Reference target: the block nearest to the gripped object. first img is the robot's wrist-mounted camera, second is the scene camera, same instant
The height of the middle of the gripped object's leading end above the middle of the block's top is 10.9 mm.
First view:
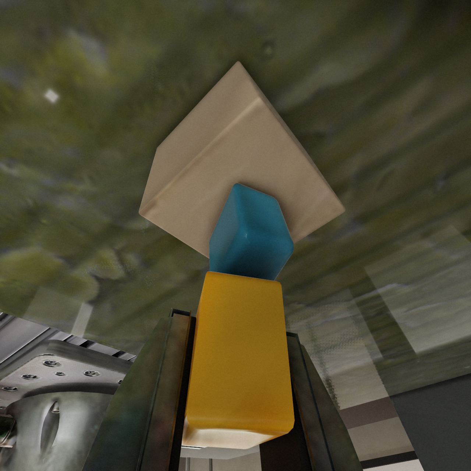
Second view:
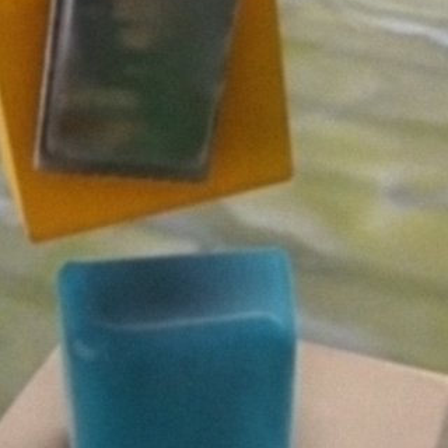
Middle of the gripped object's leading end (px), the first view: (230, 304)
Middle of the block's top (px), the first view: (253, 272)
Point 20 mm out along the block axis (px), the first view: (265, 330)
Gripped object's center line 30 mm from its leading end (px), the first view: (223, 432)
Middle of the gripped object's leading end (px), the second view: (148, 185)
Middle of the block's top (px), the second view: (180, 289)
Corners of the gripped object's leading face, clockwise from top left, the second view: (8, 184), (247, 129), (295, 186), (30, 251)
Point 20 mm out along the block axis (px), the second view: (178, 153)
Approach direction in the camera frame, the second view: [-0.03, 0.88, 0.48]
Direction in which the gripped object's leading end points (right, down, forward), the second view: [0.10, 0.91, 0.40]
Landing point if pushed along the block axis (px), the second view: (149, 255)
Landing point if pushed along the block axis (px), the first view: (228, 275)

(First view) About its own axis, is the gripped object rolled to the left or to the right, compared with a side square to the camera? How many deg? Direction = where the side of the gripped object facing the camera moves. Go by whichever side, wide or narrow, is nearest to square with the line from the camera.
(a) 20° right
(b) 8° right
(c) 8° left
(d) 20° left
b

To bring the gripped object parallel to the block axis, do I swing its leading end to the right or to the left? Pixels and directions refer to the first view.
Left

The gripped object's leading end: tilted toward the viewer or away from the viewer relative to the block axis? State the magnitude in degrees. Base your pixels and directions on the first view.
Toward, 3°

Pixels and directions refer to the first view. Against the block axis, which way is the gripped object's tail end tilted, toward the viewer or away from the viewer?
Away

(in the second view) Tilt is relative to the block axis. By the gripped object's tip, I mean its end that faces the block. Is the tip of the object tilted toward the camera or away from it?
toward

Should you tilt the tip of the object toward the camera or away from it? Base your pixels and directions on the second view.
away

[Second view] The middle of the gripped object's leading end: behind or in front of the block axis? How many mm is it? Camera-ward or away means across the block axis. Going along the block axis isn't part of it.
Behind, 8 mm

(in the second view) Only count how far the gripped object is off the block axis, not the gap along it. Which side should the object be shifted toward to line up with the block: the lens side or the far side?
the lens side
